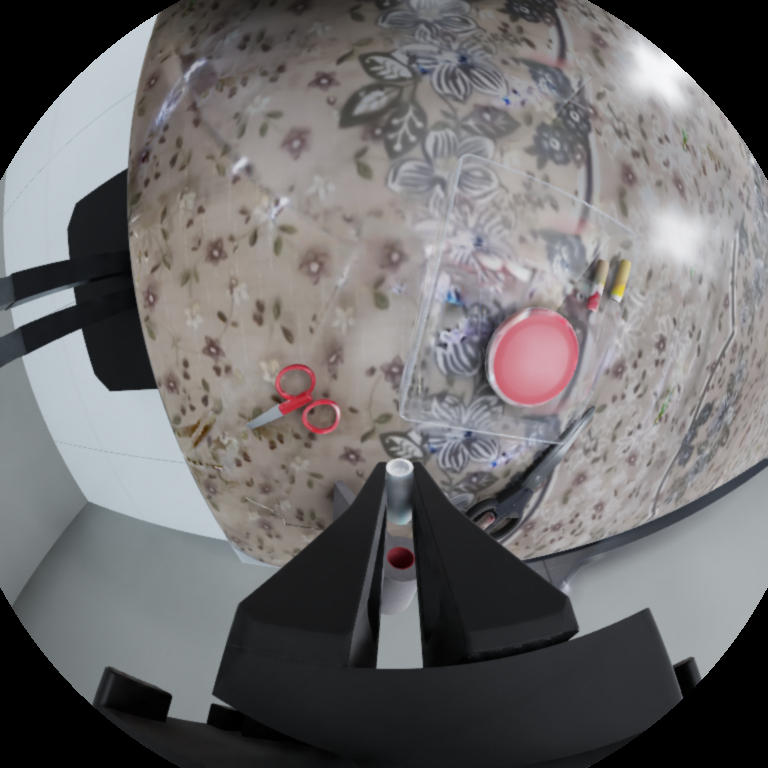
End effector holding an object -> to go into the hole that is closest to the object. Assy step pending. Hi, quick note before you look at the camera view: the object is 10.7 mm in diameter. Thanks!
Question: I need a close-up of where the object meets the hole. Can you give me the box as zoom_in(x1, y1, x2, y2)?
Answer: zoom_in(330, 430, 490, 590)
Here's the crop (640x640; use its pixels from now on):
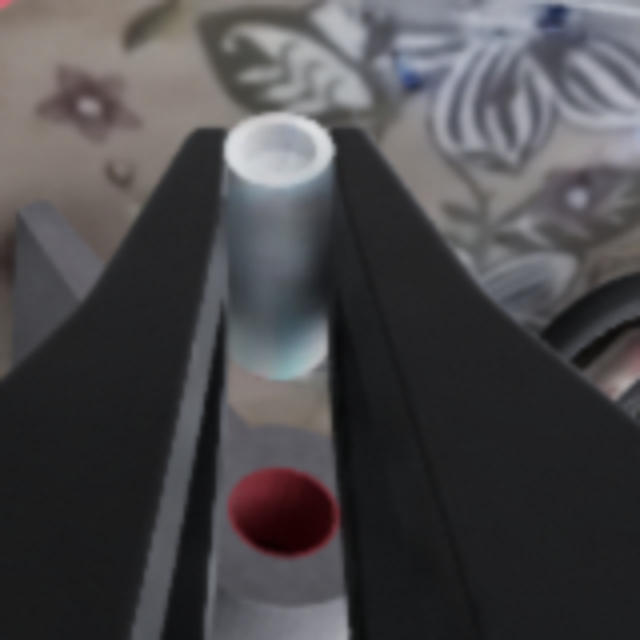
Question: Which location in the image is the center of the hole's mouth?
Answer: x=283, y=511
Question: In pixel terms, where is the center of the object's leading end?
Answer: x=276, y=345
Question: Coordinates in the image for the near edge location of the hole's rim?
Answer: x=271, y=552
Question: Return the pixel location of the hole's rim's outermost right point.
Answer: x=334, y=524
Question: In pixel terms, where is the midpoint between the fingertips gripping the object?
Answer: x=277, y=176
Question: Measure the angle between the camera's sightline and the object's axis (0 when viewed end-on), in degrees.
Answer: 36.9°
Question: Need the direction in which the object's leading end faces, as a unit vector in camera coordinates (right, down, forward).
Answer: [0.03, 0.89, 0.46]
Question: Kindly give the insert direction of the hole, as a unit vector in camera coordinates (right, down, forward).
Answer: [-0.13, 0.90, 0.41]
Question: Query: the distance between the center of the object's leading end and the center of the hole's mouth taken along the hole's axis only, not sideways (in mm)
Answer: 23.7 mm
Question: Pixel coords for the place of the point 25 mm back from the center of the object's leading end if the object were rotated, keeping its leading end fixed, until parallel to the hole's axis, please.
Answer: x=323, y=166
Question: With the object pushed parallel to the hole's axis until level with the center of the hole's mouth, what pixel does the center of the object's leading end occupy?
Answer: x=241, y=472
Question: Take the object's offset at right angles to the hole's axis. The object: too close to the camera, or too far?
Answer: Too far
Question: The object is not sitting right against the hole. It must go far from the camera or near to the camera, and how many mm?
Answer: Near to the camera, by 3.8 mm.
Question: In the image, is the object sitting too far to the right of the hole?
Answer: No
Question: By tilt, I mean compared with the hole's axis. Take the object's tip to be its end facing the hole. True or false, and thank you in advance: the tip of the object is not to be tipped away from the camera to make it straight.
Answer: True
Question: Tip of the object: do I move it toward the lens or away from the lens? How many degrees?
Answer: Toward the lens, 5.4°
